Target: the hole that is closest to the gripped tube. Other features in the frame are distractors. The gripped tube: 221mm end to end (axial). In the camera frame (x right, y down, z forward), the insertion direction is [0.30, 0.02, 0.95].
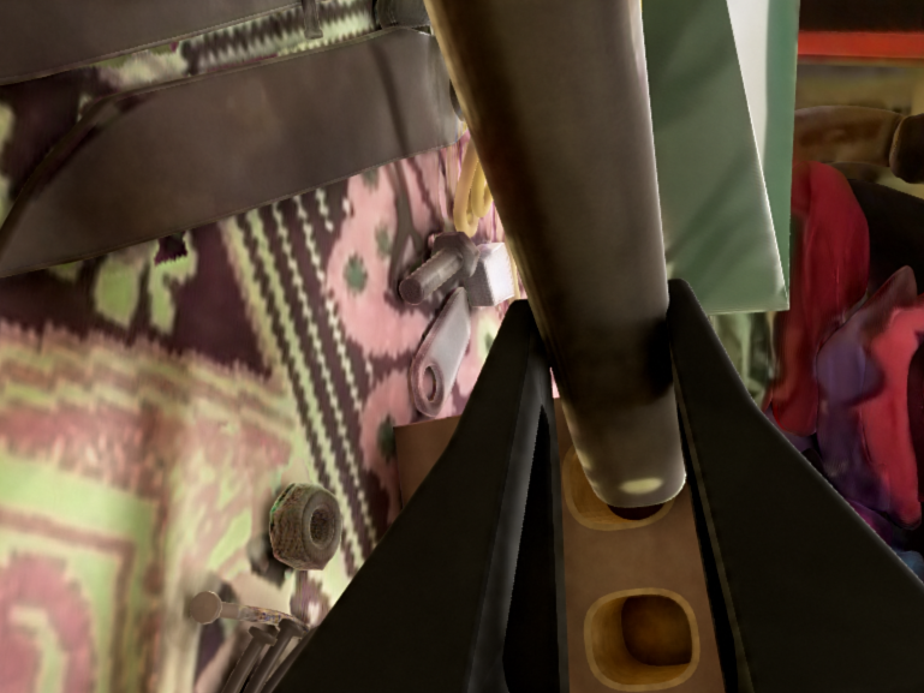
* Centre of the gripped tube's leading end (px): x=638, y=471
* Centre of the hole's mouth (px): x=618, y=479
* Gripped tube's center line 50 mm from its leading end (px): x=613, y=357
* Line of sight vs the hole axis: 16 deg
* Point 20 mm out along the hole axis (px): x=587, y=478
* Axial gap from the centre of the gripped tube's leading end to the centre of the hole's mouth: 2.9 mm
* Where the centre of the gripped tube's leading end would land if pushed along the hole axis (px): x=642, y=471
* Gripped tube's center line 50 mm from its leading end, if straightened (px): x=550, y=466
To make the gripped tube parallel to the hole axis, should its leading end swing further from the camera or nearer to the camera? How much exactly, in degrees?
Nearer, 10 deg
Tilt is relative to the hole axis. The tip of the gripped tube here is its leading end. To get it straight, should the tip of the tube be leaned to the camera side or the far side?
Lean it 10° to the camera side.
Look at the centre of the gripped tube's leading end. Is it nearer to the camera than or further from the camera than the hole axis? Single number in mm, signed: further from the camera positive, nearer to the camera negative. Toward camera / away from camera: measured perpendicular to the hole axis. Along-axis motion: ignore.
-4.7
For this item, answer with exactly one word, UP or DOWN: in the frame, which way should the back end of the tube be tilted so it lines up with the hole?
DOWN
